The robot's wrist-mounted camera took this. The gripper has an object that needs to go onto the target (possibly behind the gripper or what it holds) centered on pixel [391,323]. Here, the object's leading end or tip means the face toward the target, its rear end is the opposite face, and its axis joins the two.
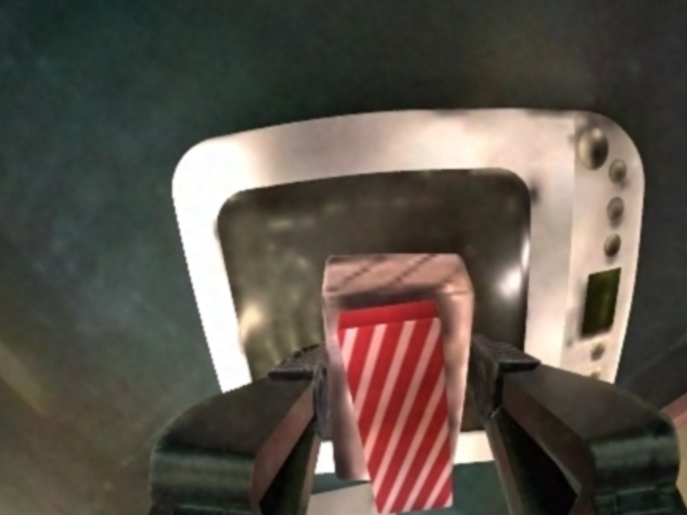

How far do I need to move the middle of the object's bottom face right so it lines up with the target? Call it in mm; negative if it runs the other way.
0
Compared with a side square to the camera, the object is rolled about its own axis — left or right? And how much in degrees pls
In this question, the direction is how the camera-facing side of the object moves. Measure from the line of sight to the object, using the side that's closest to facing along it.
5° right
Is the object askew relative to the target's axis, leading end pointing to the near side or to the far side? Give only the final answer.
near side
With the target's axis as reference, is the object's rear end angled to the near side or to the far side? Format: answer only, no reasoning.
far side
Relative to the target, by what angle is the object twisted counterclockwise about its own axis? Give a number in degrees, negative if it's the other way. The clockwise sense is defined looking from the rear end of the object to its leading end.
-5
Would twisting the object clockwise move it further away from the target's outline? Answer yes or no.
Yes
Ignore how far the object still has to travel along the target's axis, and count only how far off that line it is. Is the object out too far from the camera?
No
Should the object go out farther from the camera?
Yes
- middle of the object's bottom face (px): (393, 357)
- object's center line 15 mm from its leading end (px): (396, 389)
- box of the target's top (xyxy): [160, 108, 588, 476]
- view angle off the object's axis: 37°
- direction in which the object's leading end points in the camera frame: [-0.01, -0.57, 0.82]
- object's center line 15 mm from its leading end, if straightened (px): (396, 385)
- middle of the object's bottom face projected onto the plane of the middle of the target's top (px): (389, 306)
